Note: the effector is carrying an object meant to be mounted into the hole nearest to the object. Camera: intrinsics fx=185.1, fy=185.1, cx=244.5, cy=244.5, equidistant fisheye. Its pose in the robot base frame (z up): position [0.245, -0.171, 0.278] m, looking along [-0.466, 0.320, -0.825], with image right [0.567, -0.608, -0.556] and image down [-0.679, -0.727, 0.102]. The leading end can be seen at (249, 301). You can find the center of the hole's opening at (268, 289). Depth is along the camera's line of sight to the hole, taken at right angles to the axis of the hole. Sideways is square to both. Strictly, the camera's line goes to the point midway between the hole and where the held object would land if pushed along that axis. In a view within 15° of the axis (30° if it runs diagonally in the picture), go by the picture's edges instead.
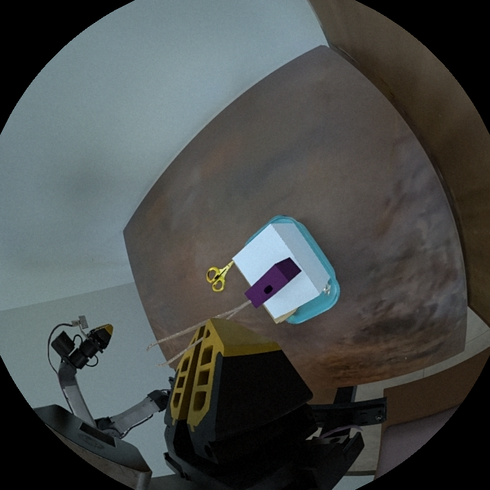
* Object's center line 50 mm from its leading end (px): (203, 330)
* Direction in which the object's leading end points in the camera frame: [0.57, -0.12, 0.82]
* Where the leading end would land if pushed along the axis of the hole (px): (265, 291)
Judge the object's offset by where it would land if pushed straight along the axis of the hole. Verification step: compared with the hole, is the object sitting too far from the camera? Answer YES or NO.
YES
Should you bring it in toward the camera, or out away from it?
In toward the camera
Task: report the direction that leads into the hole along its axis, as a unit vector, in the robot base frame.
[0.00, 0.00, -1.00]
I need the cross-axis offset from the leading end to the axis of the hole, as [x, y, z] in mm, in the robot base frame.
[3.8, -0.6, 0.0]
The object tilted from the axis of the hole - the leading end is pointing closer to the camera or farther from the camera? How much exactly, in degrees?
Closer, 1°
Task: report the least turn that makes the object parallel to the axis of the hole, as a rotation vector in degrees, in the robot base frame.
[0, 1, 0]
